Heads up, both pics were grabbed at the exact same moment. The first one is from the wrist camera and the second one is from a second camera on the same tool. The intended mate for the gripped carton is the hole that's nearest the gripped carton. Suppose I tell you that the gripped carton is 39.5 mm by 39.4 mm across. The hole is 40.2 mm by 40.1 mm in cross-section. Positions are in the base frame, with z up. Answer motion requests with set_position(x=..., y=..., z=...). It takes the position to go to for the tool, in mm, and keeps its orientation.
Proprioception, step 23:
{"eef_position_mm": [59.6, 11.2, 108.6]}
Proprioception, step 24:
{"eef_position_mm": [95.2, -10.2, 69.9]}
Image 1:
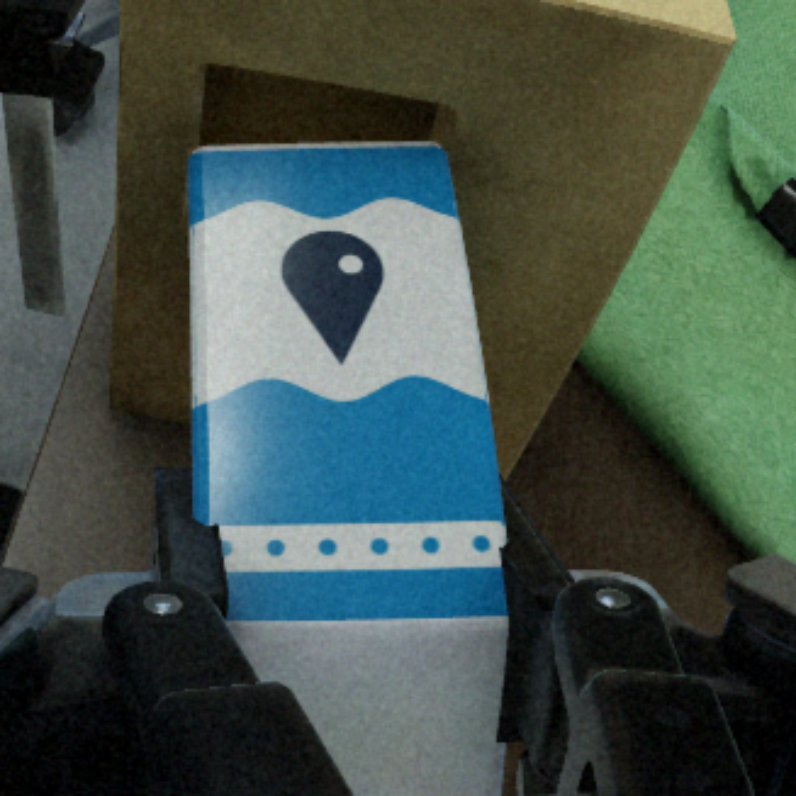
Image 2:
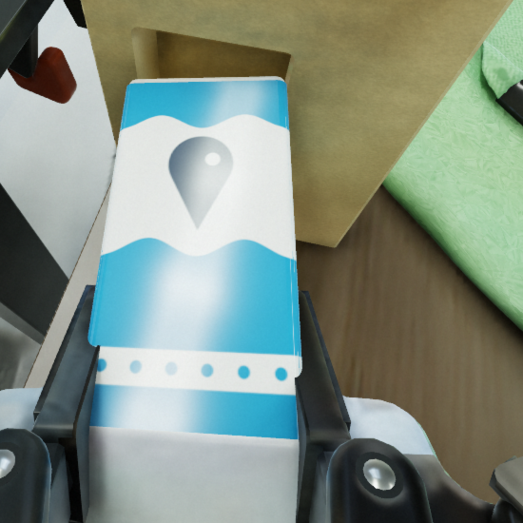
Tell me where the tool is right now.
[95.2, -10.2, 69.9]
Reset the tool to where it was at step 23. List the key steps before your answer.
Now at [95.2, -10.2, 69.9]
Move by [-35.6, 21.4, 38.7]
x: 95.2 - 35.6 = 59.6
y: -10.2 + 21.4 = 11.2
z: 69.9 + 38.7 = 108.6
Final answer: set_position(x=59.6, y=11.2, z=108.6)
